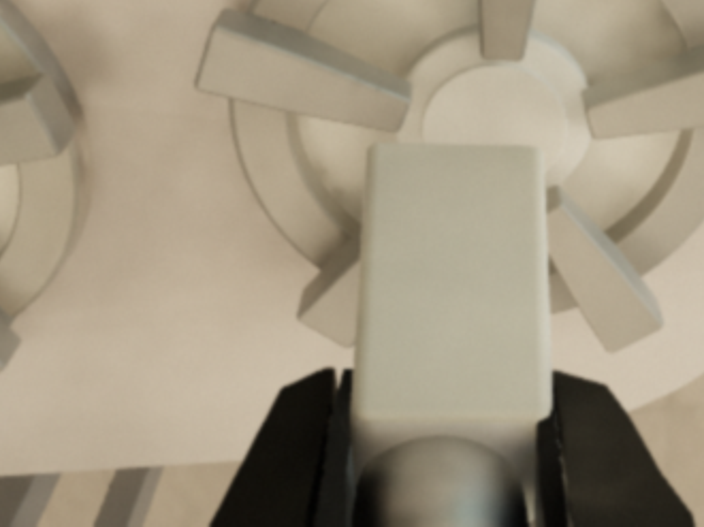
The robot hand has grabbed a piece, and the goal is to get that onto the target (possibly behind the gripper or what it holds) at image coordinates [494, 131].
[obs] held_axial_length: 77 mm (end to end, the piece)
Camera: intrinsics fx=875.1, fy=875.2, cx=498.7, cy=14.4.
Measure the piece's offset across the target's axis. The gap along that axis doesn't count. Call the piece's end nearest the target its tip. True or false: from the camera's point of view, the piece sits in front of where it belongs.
True
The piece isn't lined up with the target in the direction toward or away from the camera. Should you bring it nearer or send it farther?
Farther
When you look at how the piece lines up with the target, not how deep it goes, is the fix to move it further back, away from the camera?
Yes
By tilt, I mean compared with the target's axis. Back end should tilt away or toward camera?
toward
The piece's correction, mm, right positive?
10 mm
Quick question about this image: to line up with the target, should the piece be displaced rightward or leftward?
It should be displaced rightward.
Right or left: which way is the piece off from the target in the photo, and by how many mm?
Left, 10 mm
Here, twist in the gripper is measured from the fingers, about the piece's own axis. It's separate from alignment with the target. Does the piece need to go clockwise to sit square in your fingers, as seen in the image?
No
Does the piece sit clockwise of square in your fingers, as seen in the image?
Yes
